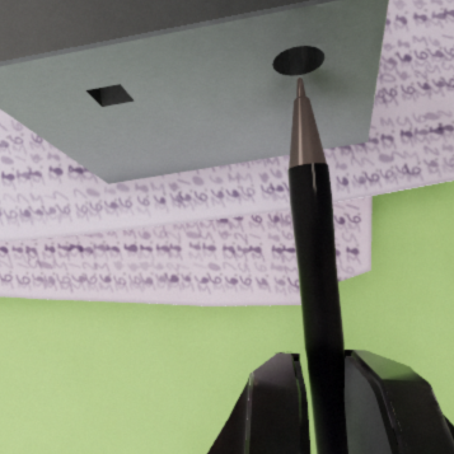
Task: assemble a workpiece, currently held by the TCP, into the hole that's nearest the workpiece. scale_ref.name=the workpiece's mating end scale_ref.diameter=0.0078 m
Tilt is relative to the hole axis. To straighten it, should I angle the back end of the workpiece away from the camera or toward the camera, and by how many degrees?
Toward the camera, 7.8 degrees
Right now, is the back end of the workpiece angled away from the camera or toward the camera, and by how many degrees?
Away from the camera, 7.8 degrees
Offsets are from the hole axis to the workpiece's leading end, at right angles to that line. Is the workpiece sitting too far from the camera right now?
Yes
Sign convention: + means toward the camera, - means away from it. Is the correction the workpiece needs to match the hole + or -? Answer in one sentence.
The correction is +.
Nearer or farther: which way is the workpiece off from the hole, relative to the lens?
Farther
